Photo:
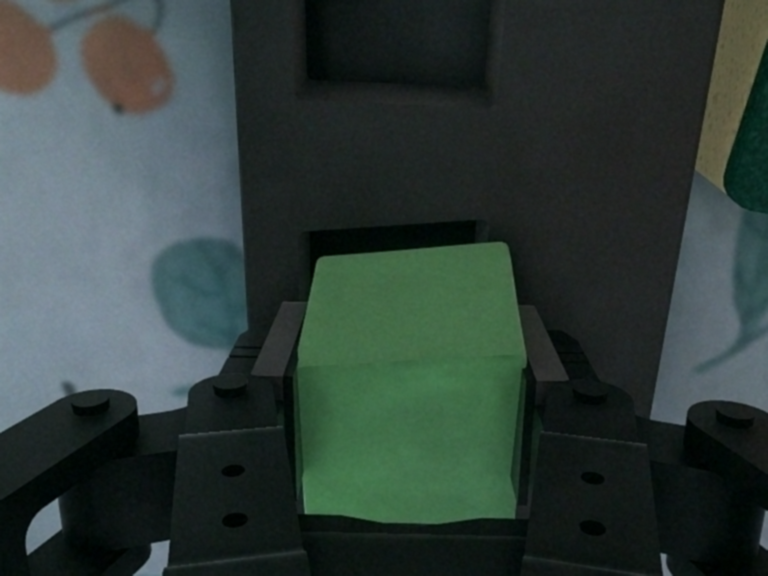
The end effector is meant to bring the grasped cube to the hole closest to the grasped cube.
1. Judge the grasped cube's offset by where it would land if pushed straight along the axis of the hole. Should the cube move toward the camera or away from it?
toward
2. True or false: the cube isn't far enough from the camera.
False
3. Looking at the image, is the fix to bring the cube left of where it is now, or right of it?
The fix is to bring it left.
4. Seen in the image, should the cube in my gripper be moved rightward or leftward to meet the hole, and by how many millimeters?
Leftward, 4.1 mm
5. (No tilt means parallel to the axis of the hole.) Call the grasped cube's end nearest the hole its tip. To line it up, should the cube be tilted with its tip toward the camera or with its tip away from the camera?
Tilt it 6° with its tip away from the camera.
